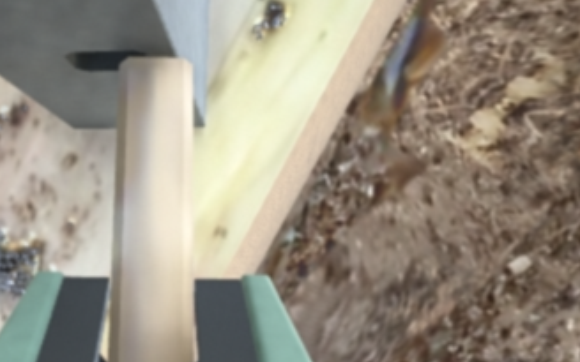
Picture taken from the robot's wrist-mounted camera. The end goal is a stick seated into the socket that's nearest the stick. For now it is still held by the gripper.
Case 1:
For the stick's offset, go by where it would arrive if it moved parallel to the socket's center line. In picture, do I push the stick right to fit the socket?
No
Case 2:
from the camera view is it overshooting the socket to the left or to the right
to the right
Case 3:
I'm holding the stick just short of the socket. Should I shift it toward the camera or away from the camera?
I should shift it away from the camera.
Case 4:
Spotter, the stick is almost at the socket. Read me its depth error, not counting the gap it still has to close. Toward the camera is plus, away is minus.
+2 mm
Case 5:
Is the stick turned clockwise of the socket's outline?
Yes.
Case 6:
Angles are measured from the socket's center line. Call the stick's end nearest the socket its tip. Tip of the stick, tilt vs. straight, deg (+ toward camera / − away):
-24°
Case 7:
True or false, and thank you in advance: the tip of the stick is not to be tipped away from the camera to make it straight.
True
